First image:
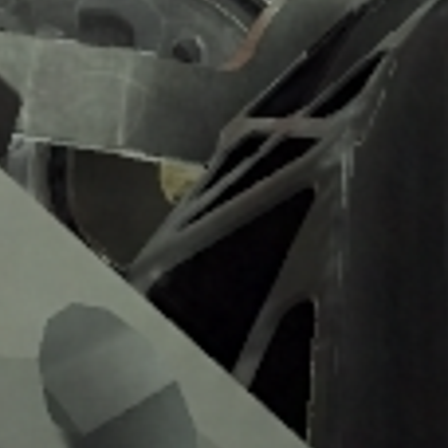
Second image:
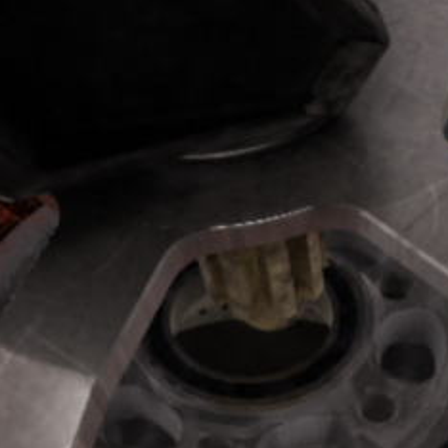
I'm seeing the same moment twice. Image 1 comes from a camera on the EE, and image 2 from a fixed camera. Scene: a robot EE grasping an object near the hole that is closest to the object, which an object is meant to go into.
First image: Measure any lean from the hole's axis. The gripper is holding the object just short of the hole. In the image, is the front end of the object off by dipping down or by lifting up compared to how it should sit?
up
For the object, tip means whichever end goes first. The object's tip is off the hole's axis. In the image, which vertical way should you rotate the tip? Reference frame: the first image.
Down
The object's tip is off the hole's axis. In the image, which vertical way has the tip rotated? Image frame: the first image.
Up
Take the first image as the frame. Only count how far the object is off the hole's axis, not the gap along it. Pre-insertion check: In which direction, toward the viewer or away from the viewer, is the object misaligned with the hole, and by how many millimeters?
Away from the viewer, 2.4 mm
